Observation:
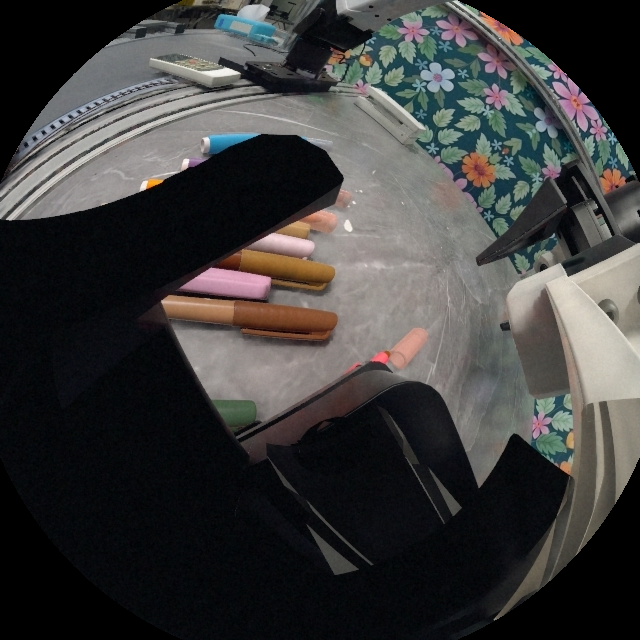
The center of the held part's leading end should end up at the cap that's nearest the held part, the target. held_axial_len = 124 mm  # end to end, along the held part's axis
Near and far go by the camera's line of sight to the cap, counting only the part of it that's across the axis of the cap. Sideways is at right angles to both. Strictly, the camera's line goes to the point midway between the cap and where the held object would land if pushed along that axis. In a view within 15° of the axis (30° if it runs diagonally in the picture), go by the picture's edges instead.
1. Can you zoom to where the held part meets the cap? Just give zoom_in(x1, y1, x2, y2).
zoom_in(330, 300, 430, 400)
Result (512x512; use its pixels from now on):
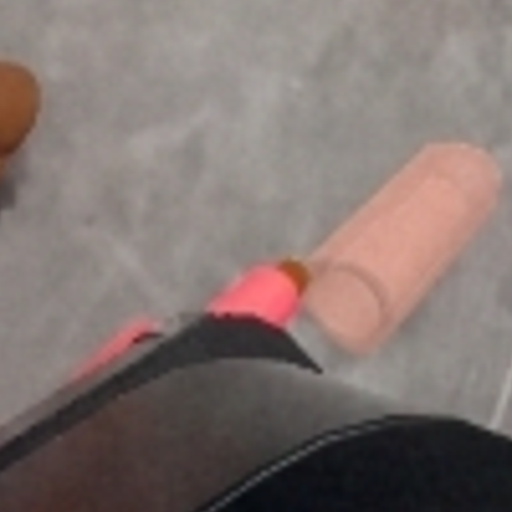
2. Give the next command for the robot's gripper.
Swing the held part's rear end 4 deg to the far side, pivoting on its leading end. Shift the held part 7 mm toward the bottom of the picture and 9 mm to the far side. Then slide it straight in.
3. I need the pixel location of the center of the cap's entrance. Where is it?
x=345, y=304
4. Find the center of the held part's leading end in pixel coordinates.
x=305, y=266
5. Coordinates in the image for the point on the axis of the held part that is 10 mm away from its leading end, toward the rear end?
x=264, y=307
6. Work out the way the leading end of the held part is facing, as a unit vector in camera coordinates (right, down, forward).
[0.68, -0.39, 0.62]
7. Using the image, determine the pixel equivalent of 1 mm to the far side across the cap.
5.1
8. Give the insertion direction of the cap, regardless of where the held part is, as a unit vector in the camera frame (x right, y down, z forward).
[0.71, -0.42, 0.56]
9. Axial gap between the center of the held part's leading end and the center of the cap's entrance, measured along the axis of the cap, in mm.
9 mm
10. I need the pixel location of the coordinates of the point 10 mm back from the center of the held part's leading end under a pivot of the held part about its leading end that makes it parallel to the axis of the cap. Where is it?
x=260, y=308
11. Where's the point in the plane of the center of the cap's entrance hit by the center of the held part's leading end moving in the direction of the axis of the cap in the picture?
x=342, y=230
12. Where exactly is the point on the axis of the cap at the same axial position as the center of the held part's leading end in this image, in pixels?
x=308, y=341
